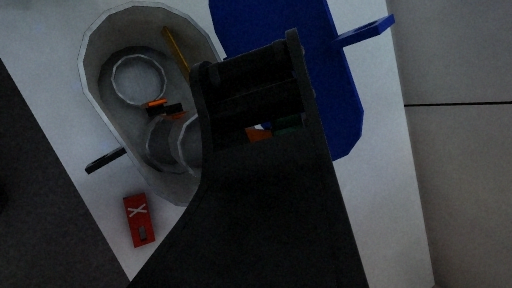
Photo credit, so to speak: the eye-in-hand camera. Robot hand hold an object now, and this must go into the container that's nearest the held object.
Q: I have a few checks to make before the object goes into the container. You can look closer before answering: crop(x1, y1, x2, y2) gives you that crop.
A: crop(130, 70, 250, 190)
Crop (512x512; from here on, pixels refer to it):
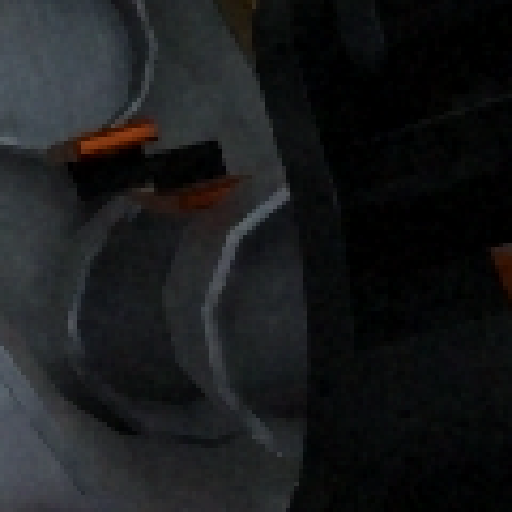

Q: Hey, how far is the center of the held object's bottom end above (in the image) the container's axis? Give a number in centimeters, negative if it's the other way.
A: +0.86

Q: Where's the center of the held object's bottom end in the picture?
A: (297, 301)

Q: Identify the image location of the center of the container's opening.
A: (209, 317)

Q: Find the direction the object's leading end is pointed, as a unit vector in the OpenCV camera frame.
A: [-0.45, -0.09, 0.89]

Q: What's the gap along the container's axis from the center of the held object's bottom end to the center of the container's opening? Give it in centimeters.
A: Unclear from nearly end-on: about 4.50 to 7.30 cm. A look from the side would settle it.

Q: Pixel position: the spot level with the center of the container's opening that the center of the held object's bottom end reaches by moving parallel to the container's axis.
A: (231, 278)
